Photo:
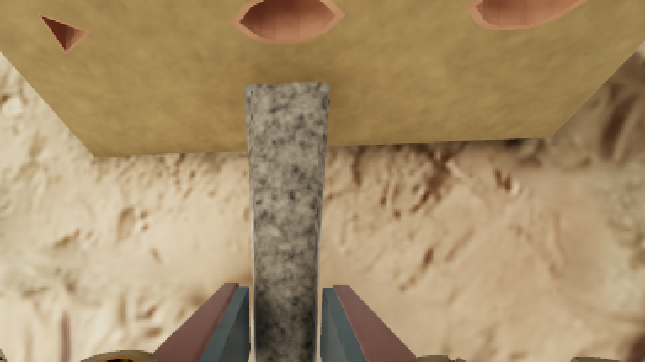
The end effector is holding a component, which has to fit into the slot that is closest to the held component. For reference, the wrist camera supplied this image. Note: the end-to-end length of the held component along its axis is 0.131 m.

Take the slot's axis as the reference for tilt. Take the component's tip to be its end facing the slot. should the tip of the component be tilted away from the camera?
yes

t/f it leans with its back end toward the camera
false

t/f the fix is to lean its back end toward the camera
true

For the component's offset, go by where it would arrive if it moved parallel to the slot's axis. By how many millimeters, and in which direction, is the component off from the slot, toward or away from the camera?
4 mm away from the camera
